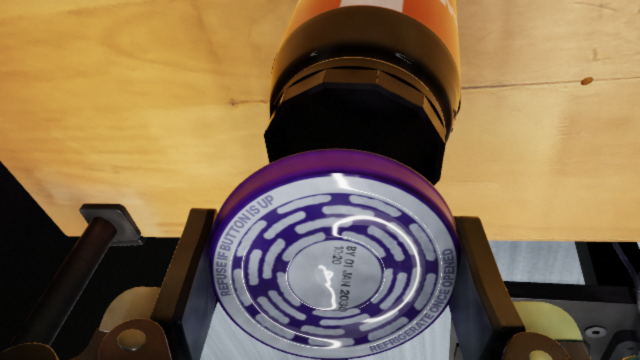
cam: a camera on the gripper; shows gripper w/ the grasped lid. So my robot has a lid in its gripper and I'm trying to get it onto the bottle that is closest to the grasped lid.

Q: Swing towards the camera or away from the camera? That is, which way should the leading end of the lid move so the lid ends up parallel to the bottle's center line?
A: towards
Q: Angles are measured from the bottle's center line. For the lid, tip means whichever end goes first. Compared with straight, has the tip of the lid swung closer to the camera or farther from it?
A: farther
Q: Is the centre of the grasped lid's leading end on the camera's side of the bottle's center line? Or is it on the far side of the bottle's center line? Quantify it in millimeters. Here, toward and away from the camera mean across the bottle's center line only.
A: 0 mm
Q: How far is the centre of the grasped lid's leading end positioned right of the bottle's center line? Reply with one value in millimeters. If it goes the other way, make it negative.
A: 0
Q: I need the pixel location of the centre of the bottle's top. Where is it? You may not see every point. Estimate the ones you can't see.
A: [352, 157]
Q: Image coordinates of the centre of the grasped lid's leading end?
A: [334, 255]
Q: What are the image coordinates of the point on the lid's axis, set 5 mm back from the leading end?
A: [334, 267]
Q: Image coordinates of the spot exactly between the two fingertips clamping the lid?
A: [334, 220]
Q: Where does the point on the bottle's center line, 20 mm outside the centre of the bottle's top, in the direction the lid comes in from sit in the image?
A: [344, 202]
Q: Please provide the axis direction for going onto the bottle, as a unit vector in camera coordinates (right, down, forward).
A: [0.17, -0.71, 0.69]
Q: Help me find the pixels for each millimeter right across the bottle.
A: 3.0
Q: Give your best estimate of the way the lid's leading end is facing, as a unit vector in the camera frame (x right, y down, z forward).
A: [0.00, -0.53, 0.85]
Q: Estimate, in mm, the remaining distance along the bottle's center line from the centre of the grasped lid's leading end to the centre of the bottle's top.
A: 39 mm
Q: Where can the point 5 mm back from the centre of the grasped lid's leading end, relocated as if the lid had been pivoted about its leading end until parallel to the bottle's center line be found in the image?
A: [331, 270]
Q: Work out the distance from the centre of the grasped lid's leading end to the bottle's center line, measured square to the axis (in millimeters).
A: 1 mm
